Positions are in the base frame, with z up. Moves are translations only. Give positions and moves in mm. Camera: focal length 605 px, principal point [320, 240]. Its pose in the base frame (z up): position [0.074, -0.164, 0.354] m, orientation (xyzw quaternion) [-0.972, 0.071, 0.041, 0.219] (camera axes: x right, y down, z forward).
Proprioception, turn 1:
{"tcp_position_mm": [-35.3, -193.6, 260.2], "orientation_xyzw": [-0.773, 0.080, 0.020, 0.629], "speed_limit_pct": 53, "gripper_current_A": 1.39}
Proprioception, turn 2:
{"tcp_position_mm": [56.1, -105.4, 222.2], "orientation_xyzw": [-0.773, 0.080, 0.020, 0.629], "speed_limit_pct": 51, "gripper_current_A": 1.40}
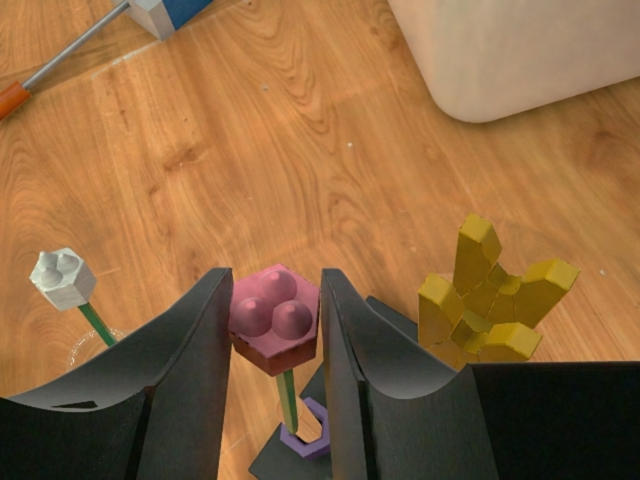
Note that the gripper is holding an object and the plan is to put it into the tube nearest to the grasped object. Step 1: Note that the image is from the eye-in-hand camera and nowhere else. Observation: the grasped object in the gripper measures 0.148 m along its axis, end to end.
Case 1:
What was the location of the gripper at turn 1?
[-35.3, -193.6, 260.2]
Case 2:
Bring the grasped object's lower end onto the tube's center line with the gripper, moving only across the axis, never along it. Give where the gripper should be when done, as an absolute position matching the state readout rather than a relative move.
[55.4, -96.3, 222.2]
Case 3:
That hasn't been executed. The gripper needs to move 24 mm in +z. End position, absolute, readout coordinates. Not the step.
[56.1, -105.4, 246.2]
